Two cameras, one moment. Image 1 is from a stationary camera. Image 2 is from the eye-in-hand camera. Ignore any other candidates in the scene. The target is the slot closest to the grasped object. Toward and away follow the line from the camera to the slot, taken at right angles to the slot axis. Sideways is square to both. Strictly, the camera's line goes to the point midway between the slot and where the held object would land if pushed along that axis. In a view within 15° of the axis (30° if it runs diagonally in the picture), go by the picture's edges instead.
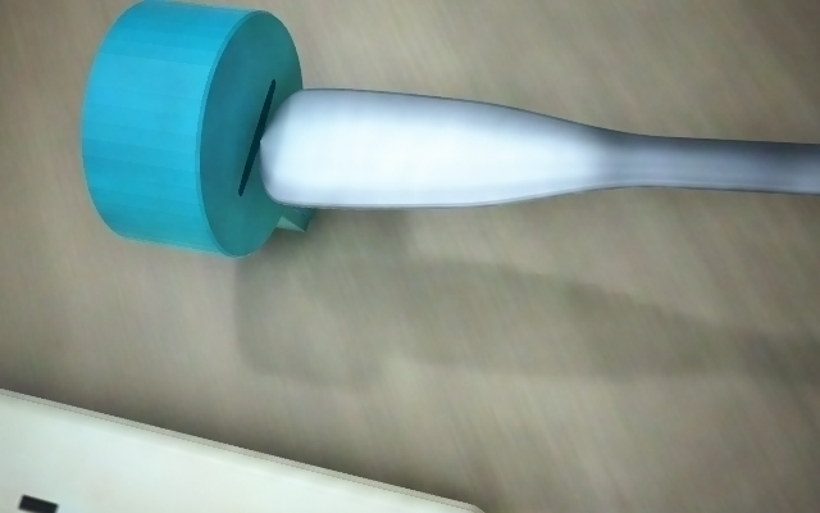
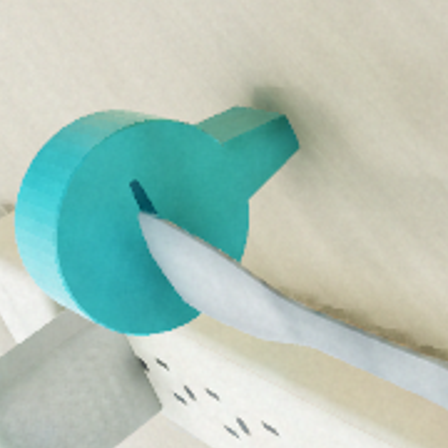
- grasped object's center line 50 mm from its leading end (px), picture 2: (272, 302)
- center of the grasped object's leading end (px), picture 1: (262, 142)
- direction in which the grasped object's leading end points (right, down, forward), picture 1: [-0.96, -0.10, 0.27]
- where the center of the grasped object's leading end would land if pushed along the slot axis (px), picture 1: (246, 140)
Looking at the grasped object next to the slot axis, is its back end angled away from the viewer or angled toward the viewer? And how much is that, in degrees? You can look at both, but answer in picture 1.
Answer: toward, 1.3 deg
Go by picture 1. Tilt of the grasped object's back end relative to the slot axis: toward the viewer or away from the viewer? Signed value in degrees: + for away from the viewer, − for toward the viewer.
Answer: -1.3
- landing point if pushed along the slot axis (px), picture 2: (147, 248)
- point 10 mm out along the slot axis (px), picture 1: (309, 144)
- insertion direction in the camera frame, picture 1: [-0.96, -0.16, 0.24]
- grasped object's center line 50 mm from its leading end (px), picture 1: (545, 164)
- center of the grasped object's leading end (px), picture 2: (154, 251)
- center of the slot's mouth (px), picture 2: (157, 227)
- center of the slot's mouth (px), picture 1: (257, 137)
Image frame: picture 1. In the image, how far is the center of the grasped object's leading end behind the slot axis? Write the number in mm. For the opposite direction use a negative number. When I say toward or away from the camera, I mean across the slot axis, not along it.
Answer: -5
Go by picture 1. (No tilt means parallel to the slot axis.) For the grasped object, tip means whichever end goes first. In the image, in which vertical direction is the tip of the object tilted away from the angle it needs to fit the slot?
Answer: Down
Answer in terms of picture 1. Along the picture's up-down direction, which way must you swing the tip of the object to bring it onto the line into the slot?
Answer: Upward
